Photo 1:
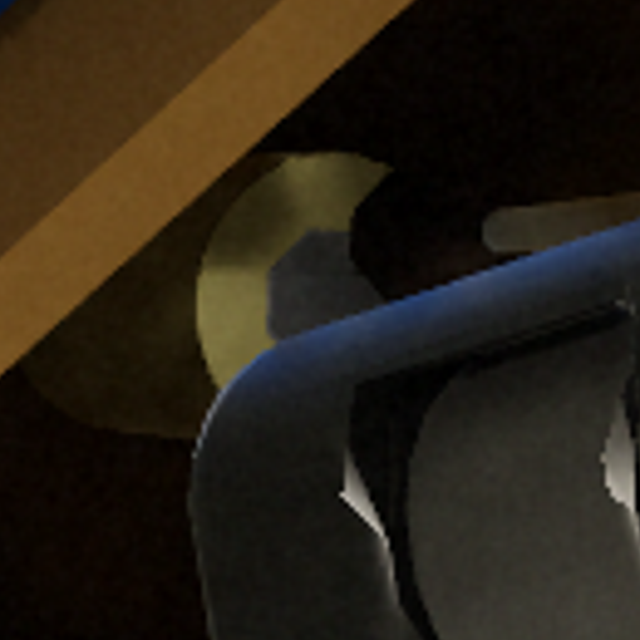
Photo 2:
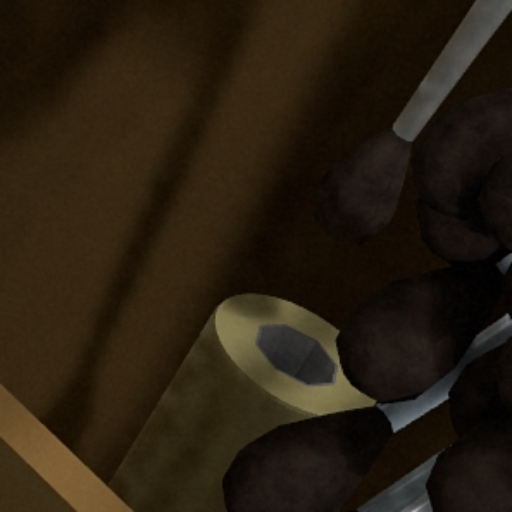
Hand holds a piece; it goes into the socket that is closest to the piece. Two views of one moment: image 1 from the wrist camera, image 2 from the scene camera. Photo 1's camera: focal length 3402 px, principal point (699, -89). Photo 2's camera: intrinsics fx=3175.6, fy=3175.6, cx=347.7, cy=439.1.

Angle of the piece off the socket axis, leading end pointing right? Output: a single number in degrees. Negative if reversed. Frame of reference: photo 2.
-3
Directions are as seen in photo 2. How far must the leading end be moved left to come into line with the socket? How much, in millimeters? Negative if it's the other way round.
-5
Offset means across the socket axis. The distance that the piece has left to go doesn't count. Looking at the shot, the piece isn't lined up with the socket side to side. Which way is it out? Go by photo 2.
Left
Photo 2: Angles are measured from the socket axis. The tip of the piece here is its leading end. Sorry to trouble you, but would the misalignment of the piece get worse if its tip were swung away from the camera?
No
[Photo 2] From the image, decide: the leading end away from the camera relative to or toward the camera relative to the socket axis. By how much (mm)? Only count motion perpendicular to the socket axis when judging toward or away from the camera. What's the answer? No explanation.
5 mm away
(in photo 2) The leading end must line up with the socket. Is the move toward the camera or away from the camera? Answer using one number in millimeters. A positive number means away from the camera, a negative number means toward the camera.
-5
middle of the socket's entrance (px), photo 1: (333, 302)
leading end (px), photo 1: (383, 239)
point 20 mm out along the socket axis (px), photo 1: (430, 306)
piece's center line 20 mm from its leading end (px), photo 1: (500, 231)
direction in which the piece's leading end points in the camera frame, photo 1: [-0.58, 0.11, 0.81]
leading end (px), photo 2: (333, 232)
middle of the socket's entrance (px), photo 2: (297, 355)
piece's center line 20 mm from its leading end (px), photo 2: (403, 132)
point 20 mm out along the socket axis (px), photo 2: (358, 257)
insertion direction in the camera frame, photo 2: [-0.47, 0.72, 0.51]
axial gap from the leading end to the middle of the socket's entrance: 19 mm
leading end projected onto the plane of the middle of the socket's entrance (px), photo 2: (276, 323)
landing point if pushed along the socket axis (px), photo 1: (294, 239)
